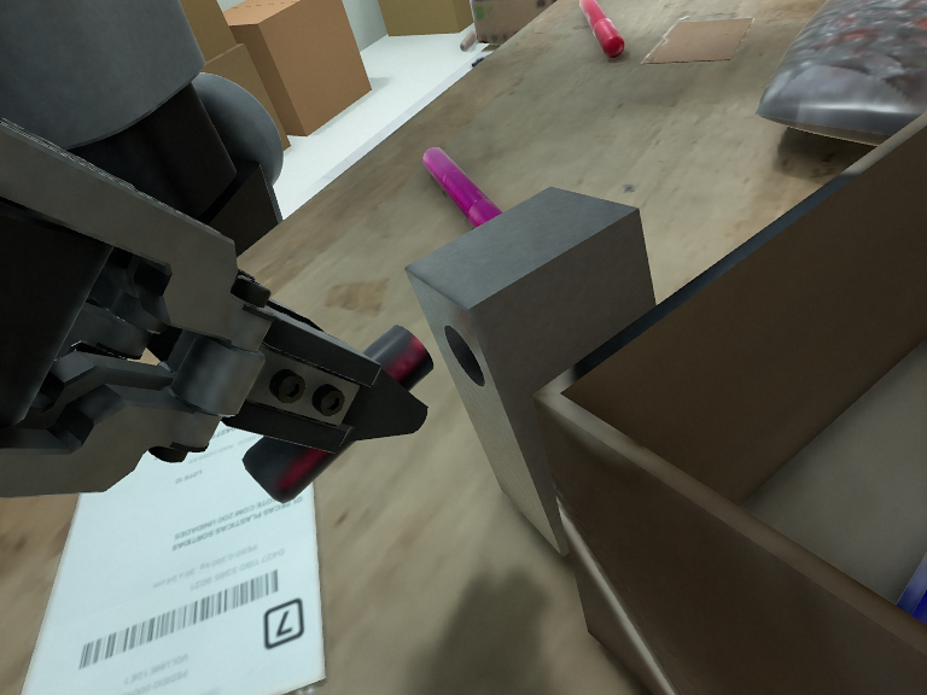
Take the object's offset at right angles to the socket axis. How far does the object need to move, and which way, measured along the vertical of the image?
8.6 mm toward the bottom

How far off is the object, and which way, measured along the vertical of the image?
8.6 mm toward the top

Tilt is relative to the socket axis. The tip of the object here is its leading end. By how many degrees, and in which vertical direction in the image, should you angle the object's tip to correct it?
10.7° down

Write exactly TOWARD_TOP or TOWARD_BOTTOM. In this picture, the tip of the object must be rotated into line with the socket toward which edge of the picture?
TOWARD_BOTTOM

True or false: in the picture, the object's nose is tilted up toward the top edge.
True

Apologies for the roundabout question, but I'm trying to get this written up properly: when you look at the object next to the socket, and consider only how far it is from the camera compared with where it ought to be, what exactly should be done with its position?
Move it closer to the camera

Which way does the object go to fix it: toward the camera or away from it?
Toward the camera, 5.2 mm.

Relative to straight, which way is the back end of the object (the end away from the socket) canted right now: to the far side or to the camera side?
Camera side

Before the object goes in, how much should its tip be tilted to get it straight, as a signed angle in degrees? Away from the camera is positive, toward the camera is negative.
-10.0°
